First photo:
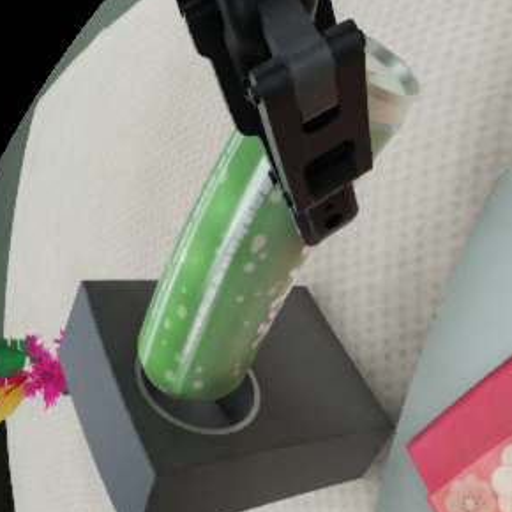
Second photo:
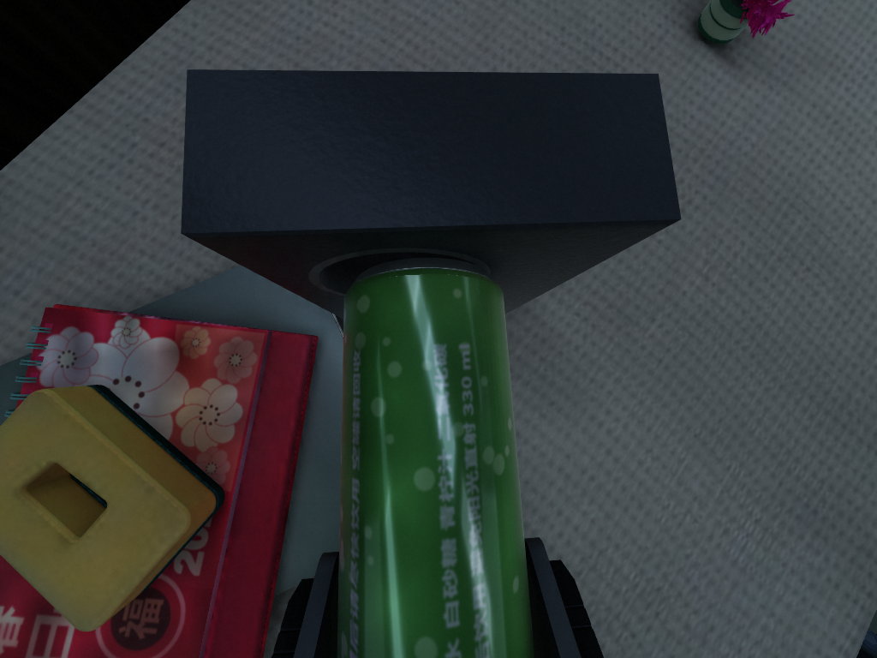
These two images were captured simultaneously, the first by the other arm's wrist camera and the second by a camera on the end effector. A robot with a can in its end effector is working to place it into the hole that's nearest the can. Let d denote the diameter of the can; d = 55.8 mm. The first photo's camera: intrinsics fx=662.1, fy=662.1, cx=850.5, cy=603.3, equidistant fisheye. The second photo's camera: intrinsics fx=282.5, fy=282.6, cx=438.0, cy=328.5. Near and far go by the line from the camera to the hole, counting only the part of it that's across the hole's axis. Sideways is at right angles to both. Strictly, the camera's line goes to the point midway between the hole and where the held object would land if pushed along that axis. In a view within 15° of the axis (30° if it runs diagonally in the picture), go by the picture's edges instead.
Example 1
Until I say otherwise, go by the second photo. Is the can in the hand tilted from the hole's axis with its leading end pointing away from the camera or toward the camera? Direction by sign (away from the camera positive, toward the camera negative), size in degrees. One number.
4

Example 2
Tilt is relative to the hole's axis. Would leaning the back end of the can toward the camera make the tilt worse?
Yes

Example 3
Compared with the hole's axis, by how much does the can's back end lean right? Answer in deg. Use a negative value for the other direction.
-1

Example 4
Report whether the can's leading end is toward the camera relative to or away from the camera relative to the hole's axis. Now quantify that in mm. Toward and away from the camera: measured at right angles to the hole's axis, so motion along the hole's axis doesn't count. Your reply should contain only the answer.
Toward, 3.6 mm
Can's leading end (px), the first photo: x=189, y=363
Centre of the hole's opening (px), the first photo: x=199, y=379
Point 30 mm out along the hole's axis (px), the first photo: x=226, y=323
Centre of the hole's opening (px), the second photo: x=403, y=281
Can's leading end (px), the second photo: x=424, y=284
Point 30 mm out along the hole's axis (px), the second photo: x=407, y=361
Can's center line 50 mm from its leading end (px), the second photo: x=429, y=426
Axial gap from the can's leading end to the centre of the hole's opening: 2.3 mm
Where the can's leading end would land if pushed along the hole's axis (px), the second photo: x=423, y=278
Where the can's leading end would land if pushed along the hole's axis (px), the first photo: x=187, y=367
